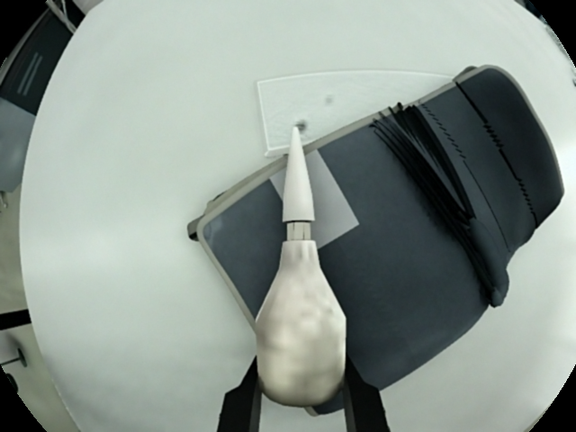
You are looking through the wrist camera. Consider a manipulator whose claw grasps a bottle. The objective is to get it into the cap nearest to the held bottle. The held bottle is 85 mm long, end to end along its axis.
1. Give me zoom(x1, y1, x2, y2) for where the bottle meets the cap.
zoom(230, 210, 350, 330)
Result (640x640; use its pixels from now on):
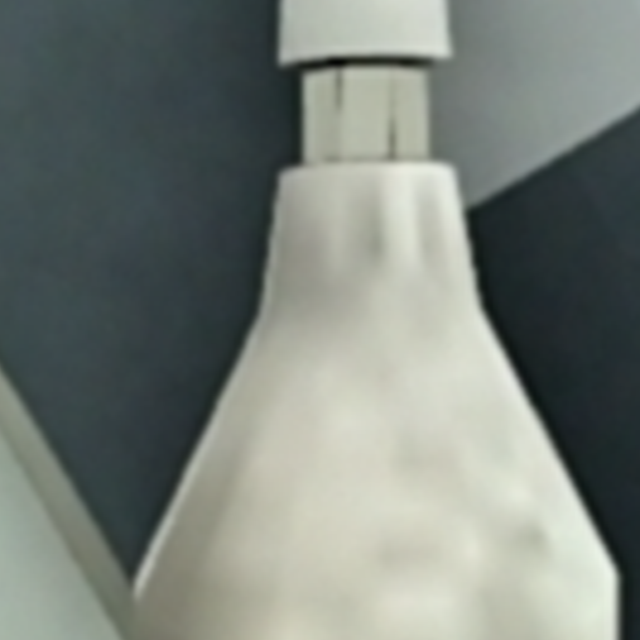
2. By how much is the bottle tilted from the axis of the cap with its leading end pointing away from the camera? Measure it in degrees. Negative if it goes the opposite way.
7.7
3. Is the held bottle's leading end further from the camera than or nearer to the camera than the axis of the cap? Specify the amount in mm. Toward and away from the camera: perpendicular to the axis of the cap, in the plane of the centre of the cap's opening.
Hard to tell from this view: probably between 15.0 mm nearer and 9.0 mm further. I'd look again from closer, or from another side.
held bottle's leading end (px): (364, 78)
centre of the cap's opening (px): (365, 62)
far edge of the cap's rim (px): (365, 68)
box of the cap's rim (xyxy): [294, 56, 437, 68]
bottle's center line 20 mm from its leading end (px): (370, 294)
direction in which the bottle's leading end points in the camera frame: [-0.02, -0.97, 0.24]
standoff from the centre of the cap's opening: 1.4 mm
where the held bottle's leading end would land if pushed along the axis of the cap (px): (364, 62)
